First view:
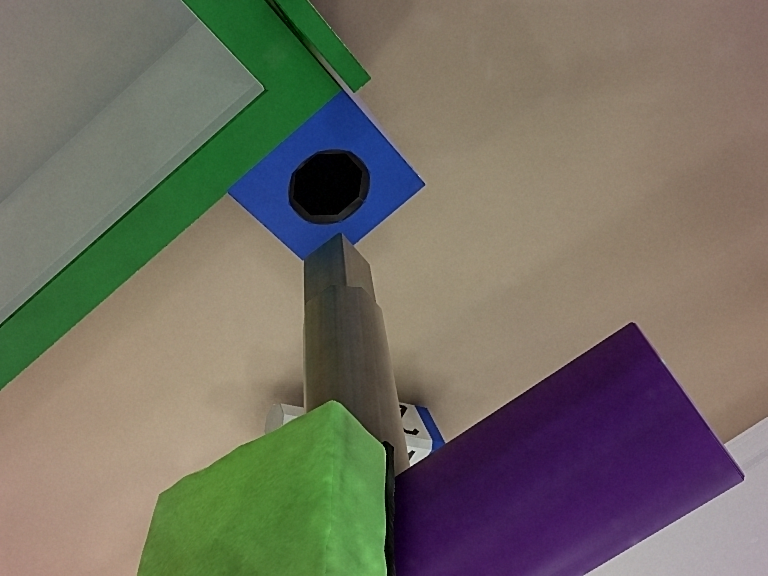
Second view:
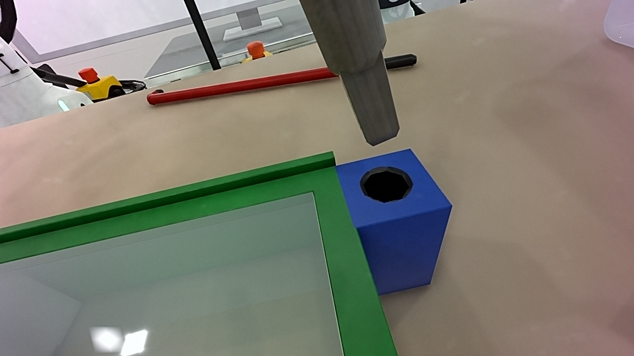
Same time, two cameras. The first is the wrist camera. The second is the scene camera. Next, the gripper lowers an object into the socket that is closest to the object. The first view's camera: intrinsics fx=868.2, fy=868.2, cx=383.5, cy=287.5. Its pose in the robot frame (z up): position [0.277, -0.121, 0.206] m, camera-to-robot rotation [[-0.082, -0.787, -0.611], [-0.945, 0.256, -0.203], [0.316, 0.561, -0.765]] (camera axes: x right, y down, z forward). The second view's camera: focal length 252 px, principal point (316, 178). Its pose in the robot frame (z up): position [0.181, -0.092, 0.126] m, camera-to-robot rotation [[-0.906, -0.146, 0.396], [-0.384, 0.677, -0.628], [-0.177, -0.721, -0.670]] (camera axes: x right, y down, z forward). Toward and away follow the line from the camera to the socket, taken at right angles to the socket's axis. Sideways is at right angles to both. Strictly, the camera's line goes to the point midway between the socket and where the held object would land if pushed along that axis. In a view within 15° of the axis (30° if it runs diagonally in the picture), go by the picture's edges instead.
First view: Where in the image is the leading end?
(335, 255)
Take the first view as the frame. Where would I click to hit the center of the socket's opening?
(329, 187)
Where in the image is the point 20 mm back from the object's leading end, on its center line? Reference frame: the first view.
(341, 313)
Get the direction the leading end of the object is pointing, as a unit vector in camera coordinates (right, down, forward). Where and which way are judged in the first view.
[-0.09, -0.46, 0.88]
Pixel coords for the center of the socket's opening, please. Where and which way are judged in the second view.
(385, 183)
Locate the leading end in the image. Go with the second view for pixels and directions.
(380, 134)
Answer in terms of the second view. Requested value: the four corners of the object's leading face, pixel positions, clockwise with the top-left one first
(363, 131), (389, 120), (400, 137), (371, 149)
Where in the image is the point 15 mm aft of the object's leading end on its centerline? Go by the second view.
(364, 82)
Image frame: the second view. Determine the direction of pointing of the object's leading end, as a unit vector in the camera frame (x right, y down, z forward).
[0.41, 0.58, 0.71]
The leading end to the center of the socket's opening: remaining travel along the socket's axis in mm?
21.7 mm
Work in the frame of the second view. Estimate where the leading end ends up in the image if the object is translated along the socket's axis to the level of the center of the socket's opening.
(381, 194)
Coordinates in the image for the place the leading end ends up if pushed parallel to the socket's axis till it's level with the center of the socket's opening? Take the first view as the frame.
(304, 193)
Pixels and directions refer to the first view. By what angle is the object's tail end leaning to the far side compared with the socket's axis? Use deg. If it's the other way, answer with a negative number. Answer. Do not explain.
-13.1
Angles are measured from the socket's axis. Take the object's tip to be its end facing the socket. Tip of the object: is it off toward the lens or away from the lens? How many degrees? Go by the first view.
Away from the lens, 13.1°
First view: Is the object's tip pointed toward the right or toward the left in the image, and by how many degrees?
Toward the right, 8.8°
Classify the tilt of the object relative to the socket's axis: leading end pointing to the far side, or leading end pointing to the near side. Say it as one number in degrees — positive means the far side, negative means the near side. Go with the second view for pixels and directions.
+10.1
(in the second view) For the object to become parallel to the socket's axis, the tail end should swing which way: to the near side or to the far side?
Far side
